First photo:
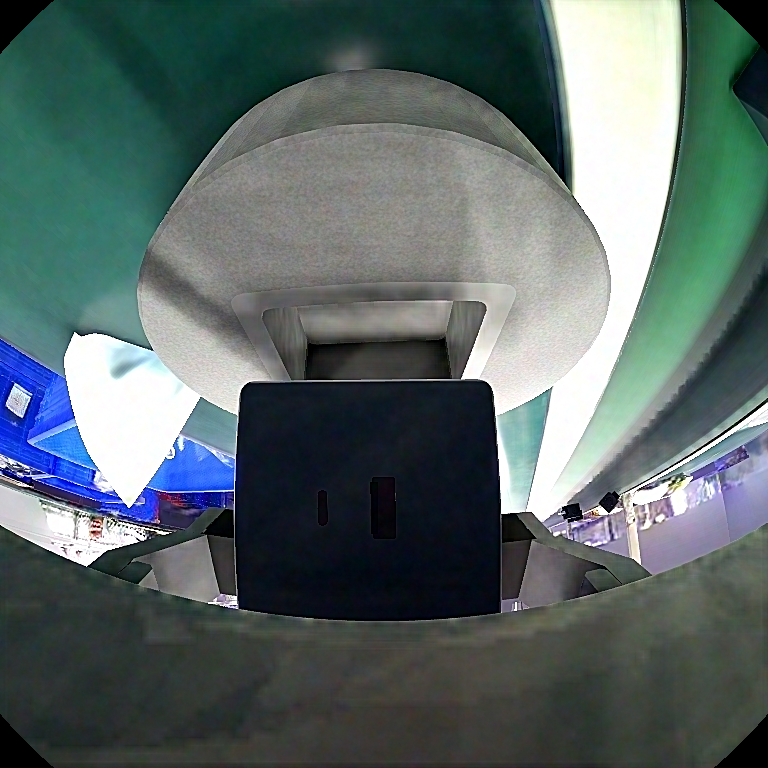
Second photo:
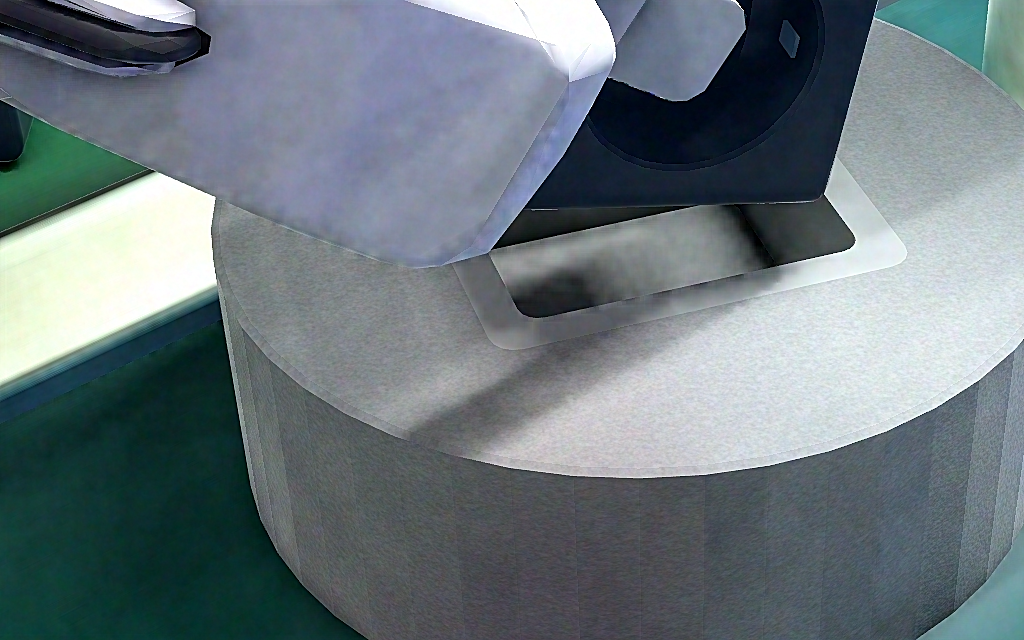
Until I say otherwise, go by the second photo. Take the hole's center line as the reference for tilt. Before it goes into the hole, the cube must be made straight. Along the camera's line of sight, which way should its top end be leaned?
Toward the camera
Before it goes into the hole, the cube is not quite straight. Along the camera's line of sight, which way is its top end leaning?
Away from the camera
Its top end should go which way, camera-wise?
Toward the camera.
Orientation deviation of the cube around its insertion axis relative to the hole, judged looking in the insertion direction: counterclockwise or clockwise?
clockwise
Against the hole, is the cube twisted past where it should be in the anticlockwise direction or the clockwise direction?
clockwise
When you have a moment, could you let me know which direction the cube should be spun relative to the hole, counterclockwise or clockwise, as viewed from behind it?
Counterclockwise
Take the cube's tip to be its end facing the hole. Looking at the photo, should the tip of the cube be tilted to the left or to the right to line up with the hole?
To the right.
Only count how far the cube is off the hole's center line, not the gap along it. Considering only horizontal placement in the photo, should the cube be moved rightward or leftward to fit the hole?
It should be moved rightward.
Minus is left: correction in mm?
3 mm
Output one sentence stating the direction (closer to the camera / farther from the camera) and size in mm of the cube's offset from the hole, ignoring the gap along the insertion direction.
The cube is 4 mm closer to the camera.
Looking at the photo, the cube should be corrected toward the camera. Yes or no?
No
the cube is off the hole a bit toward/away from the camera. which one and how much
toward, 4 mm
